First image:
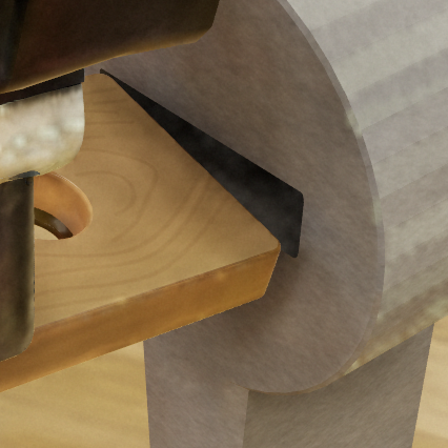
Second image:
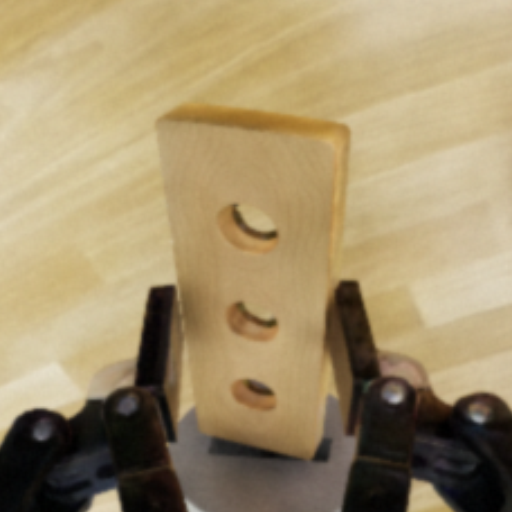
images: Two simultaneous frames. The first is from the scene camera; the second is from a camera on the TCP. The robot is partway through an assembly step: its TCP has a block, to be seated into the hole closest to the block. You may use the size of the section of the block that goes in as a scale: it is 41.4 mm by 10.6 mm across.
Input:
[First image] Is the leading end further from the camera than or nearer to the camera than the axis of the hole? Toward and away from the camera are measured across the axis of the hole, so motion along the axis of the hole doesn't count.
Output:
Nearer
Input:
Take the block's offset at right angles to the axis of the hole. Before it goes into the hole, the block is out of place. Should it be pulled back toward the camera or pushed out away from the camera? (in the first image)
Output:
Pushed out
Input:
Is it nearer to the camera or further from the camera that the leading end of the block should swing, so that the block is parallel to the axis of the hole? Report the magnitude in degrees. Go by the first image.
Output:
4° nearer
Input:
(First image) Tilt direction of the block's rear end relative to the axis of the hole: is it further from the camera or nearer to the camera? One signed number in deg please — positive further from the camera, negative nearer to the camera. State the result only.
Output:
-4
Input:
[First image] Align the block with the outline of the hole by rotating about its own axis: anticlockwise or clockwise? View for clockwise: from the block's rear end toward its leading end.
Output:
Anticlockwise
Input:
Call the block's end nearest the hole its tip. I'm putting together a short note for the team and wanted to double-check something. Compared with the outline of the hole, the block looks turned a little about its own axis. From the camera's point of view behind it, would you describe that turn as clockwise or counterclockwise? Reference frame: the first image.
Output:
Clockwise
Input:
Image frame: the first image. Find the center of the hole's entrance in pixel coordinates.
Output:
(196, 162)
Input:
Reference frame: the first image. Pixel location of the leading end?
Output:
(188, 177)
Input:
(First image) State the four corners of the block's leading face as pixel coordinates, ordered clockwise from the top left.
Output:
(109, 66), (290, 240), (271, 295), (93, 121)
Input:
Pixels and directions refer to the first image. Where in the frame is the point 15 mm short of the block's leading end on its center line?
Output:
(103, 203)
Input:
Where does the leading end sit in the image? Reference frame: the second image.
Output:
(261, 438)
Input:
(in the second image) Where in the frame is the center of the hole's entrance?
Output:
(270, 446)
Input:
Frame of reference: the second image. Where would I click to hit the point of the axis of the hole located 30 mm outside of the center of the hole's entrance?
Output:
(269, 379)
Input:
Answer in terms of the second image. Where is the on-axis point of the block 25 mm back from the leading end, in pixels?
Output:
(260, 390)
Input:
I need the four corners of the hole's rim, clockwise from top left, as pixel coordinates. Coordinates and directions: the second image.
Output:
(213, 431), (331, 438), (330, 462), (207, 454)
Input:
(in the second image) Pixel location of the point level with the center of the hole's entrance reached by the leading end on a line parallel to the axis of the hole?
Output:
(261, 447)
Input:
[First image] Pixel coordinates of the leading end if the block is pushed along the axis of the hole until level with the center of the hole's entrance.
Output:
(211, 166)
